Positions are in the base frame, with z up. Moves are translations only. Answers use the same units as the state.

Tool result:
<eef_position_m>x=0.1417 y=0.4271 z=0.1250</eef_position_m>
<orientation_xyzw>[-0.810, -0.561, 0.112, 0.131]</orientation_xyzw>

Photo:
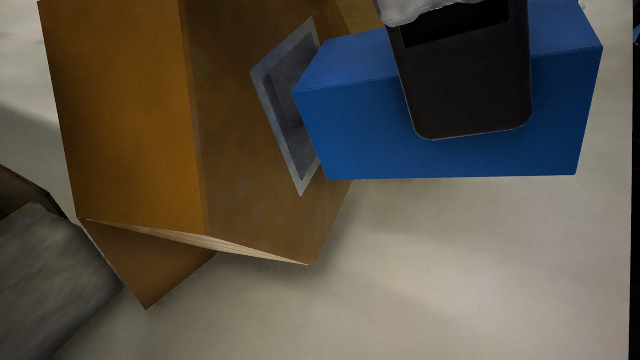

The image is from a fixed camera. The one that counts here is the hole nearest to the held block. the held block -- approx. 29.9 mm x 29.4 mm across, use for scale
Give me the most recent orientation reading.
[-0.810, -0.561, 0.112, 0.131]

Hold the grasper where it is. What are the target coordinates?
x=0.1417 y=0.4271 z=0.1250
